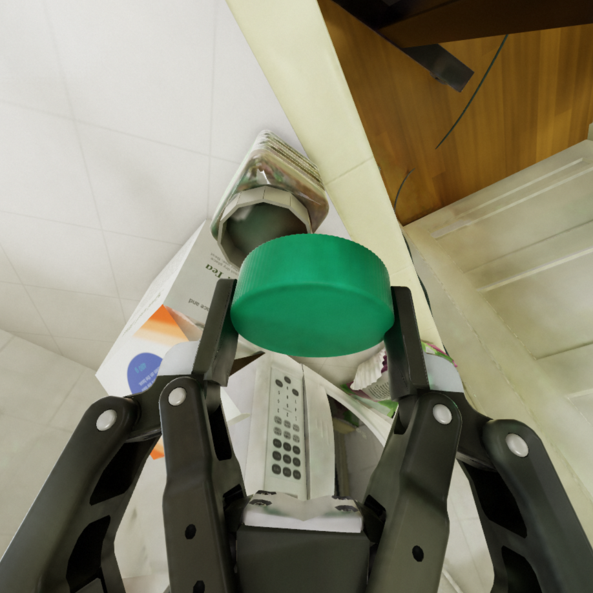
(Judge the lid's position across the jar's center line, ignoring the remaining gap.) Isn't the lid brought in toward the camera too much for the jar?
Yes
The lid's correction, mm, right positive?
-25.5 mm
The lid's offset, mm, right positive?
25.5 mm
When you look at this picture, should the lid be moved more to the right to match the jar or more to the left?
left
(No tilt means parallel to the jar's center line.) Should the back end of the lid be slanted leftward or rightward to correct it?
It should be slanted rightward.
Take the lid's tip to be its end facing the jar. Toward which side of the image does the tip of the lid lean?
Right
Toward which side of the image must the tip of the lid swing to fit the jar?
Left
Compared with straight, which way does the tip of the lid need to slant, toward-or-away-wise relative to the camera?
Away from the camera
